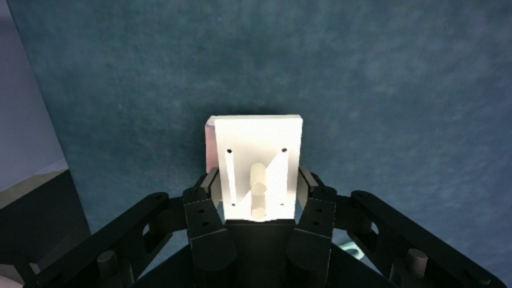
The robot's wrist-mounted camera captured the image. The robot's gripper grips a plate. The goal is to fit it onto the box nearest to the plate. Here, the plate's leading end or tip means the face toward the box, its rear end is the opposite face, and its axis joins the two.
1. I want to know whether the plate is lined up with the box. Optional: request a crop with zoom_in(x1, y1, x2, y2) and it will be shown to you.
zoom_in(120, 50, 350, 280)
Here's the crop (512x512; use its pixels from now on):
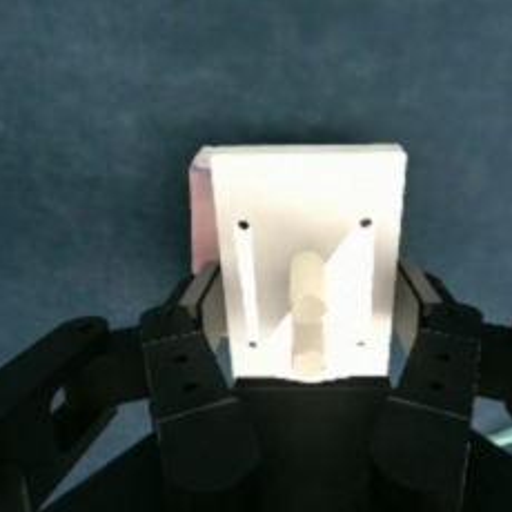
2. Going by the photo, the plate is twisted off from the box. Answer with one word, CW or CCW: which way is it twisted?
CCW
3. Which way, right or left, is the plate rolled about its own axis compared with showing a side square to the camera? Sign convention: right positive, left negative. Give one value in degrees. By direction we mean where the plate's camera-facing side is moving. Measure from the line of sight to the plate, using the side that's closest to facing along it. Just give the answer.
0.5
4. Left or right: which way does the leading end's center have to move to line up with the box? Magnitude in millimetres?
Left, 17.4 mm
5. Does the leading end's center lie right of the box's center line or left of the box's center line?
Right
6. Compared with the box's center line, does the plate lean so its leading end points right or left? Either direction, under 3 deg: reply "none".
none
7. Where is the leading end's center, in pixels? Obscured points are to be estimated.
(308, 275)
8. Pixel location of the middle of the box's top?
(262, 266)
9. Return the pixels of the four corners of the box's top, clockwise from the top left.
(188, 166), (345, 179), (322, 347), (193, 338)
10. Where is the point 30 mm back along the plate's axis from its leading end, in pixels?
(309, 330)
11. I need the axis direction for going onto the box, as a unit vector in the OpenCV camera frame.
[0.01, -0.42, 0.91]
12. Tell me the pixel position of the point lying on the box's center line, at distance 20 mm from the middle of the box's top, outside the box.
(256, 299)
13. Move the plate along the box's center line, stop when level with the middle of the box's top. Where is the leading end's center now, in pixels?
(308, 272)
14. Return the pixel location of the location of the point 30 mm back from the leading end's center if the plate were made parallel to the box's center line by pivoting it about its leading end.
(308, 331)
